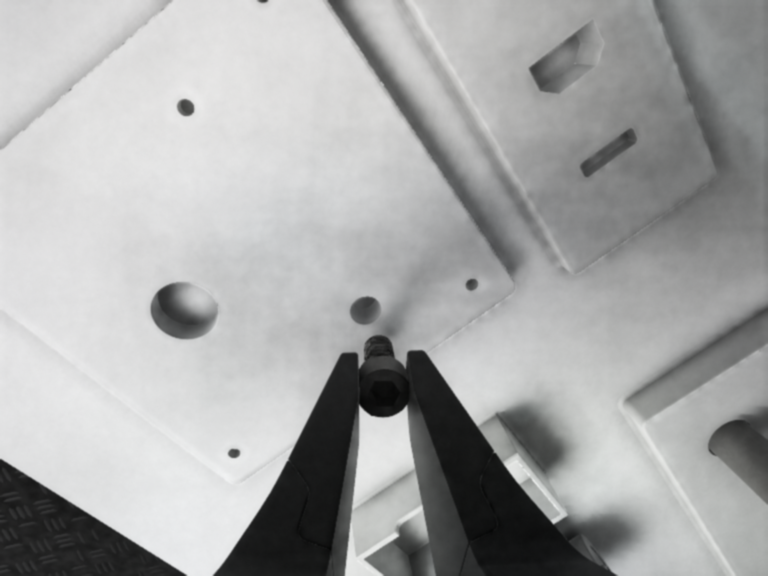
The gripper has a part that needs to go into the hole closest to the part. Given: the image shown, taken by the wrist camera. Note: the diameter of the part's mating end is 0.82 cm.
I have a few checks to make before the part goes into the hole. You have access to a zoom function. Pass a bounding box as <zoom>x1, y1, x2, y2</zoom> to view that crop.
<zoom>270, 260, 440, 430</zoom>
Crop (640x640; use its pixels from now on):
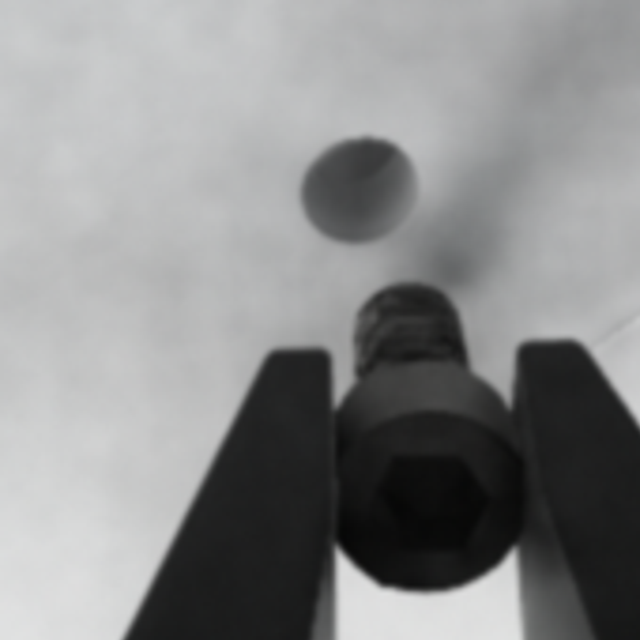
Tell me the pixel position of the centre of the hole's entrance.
(361, 191)
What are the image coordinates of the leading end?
(406, 330)
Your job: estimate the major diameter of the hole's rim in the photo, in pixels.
117 px
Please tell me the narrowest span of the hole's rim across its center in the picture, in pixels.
102 px
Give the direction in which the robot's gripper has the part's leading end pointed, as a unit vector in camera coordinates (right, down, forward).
[-0.06, -0.27, 0.96]
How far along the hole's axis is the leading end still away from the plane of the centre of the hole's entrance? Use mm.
5.6 mm
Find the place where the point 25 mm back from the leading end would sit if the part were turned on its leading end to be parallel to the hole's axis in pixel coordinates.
(466, 531)
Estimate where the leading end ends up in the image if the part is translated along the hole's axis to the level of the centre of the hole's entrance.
(395, 292)
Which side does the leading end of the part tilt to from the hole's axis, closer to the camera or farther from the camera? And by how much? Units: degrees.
farther, 10 deg
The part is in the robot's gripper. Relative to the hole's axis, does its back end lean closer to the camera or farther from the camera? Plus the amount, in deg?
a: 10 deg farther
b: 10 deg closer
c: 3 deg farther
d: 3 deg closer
b
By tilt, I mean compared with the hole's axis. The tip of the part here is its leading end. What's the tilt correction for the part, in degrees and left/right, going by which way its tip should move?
4° left
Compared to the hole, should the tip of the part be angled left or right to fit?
Left.
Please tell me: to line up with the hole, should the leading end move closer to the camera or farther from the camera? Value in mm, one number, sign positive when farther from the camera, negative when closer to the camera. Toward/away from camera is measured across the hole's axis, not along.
-9.5
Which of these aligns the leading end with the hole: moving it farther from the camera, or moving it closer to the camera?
closer
